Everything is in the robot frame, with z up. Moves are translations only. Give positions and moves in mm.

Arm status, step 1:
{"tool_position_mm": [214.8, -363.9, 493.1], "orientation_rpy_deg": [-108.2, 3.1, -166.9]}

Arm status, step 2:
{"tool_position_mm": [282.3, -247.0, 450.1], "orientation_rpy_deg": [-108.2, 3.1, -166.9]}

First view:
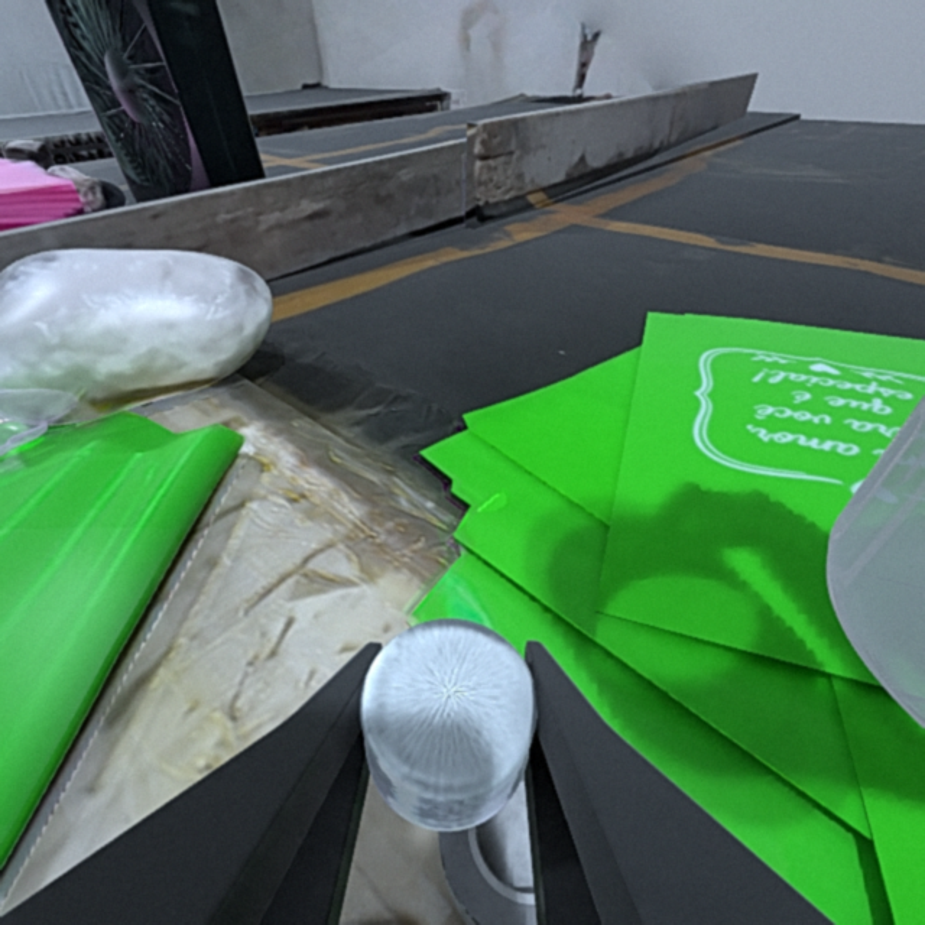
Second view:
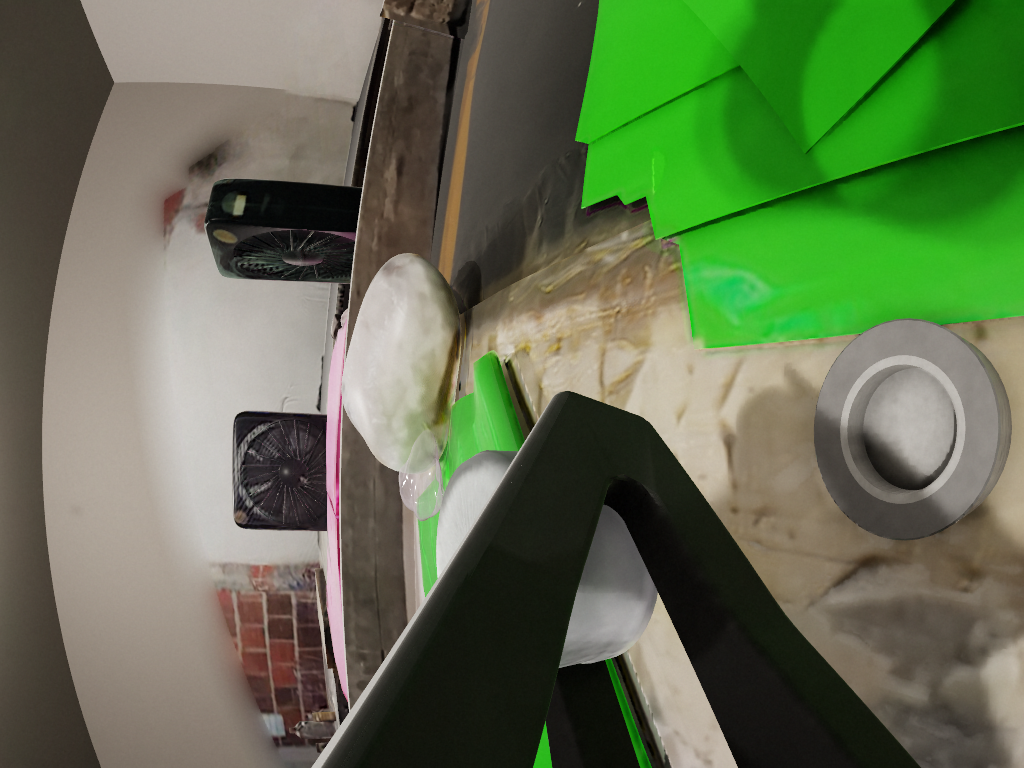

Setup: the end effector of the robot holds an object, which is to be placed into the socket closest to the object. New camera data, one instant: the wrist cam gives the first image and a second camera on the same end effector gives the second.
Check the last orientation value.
[-108.2, 3.1, -166.9]
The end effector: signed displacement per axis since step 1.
[67.5, 116.9, -43.0]
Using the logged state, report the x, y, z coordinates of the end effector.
[282.3, -247.0, 450.1]
